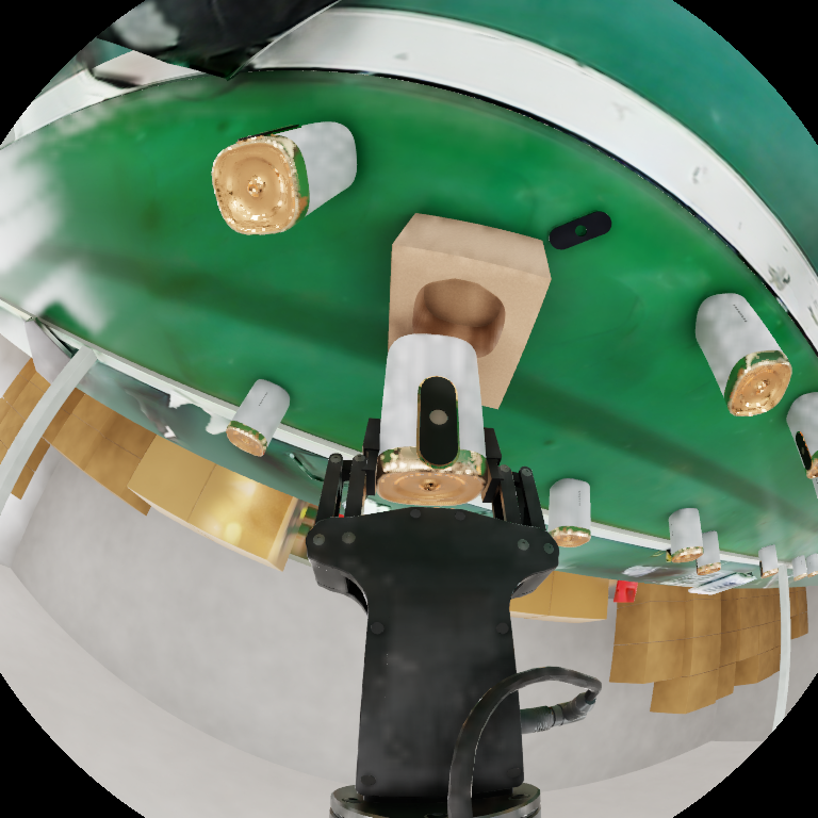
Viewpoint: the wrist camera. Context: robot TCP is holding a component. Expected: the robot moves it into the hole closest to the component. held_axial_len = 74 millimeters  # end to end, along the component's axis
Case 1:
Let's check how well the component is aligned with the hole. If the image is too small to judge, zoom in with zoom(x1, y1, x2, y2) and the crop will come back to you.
zoom(280, 210, 630, 560)
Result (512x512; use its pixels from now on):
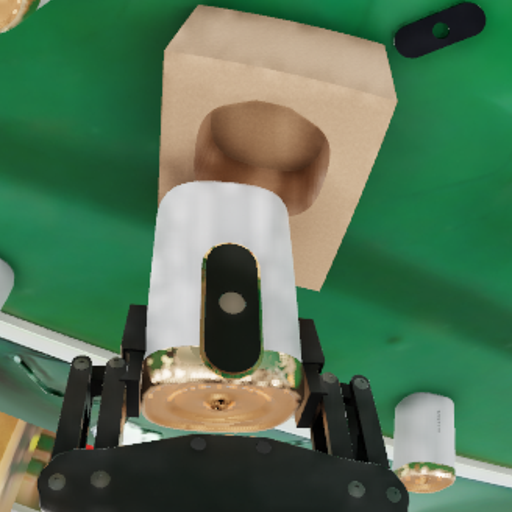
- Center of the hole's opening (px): (259, 164)
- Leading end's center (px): (220, 224)
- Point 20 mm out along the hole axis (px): (252, 196)
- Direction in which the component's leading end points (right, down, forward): [0.04, -0.84, 0.54]
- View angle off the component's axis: 50°
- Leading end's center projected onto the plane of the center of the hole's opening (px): (229, 192)
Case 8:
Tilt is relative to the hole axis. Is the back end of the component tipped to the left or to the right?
right
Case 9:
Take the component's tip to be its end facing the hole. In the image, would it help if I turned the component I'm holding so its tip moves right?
Yes
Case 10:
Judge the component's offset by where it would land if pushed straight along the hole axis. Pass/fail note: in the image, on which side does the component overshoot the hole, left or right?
Left
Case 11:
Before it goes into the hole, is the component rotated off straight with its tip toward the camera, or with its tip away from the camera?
It's rotated with its tip toward the camera.
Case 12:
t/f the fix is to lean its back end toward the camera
true
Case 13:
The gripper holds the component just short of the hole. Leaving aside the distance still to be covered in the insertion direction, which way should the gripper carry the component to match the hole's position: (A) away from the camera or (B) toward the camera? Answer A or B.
B
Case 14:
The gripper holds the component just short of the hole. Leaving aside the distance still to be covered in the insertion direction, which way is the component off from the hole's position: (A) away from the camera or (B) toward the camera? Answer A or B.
A
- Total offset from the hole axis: 20.2 mm
